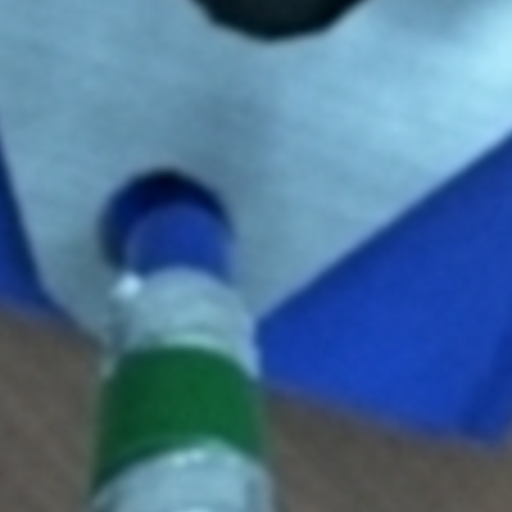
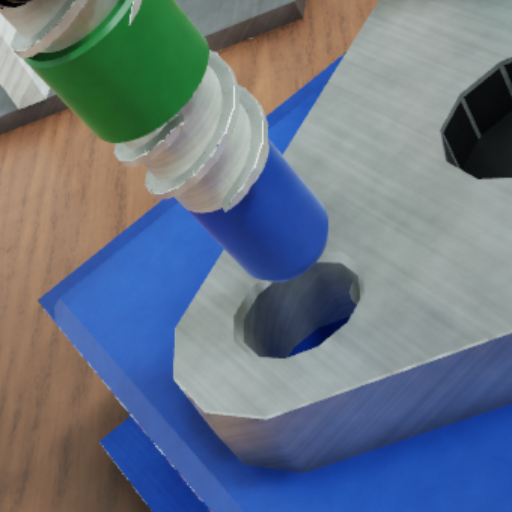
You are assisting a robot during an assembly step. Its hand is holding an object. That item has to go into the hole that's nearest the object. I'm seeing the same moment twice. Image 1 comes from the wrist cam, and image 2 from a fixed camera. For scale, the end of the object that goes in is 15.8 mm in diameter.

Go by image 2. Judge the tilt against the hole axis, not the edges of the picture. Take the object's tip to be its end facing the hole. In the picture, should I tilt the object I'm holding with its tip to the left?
Yes
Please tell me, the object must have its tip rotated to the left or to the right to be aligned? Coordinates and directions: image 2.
To the left.
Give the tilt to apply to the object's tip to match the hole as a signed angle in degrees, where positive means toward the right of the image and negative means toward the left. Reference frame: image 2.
-8°
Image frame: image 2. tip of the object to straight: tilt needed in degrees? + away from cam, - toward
-5°
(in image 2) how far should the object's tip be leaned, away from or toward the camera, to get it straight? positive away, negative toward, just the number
-5°
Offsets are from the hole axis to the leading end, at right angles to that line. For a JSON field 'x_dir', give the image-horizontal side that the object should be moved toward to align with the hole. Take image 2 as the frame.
left
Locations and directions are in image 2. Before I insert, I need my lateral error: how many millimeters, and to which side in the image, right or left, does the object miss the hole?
4.2 mm, right
